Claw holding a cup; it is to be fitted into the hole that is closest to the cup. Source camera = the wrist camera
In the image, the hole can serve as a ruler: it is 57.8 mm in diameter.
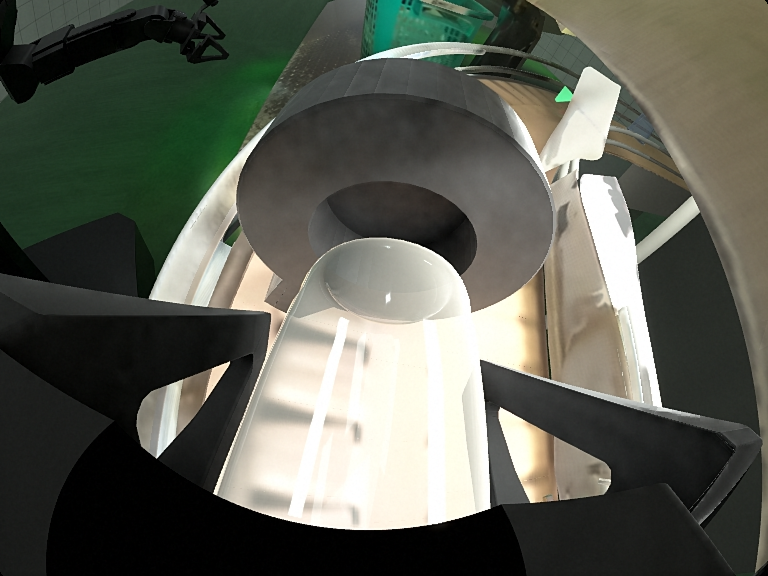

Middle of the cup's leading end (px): (387, 287)
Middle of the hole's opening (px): (391, 247)
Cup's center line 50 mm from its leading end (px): (363, 450)
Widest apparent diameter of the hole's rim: 170 px
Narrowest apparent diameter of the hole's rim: 110 px
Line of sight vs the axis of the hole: 51 degrees
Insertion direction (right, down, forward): [0.11, -0.84, 0.53]
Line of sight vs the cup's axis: 53 degrees
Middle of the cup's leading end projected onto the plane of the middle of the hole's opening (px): (392, 248)
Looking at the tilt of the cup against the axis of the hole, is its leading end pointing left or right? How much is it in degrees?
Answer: Right, 1 degree
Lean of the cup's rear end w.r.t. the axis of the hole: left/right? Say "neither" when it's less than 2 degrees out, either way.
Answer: neither
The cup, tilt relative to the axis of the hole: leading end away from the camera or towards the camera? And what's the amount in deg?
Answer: Away, 5 degrees
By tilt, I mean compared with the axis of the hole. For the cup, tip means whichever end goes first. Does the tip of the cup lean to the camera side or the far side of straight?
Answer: It leans to the far side, by 5°.
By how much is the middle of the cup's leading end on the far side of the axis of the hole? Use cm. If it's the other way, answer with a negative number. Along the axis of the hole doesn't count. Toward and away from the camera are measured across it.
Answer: 0.01
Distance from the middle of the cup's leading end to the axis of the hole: 0.05 cm
